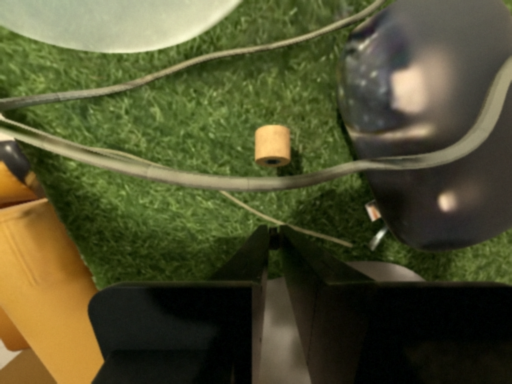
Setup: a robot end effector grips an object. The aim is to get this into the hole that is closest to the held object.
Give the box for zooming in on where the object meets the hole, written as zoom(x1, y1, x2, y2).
zoom(190, 110, 350, 270)
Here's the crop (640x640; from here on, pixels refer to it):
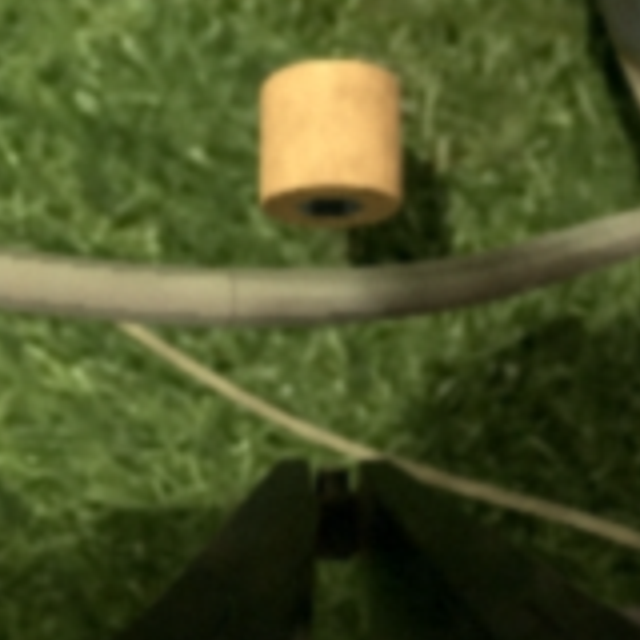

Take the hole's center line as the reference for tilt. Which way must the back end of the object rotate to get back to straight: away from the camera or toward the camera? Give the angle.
Toward the camera, 15°
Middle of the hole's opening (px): [330, 207]
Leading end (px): [333, 467]
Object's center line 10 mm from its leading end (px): [331, 539]
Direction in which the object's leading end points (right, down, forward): [0.01, -0.99, -0.12]
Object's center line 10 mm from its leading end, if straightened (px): [333, 544]
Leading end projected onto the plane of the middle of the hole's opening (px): [333, 216]
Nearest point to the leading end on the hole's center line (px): [330, 467]
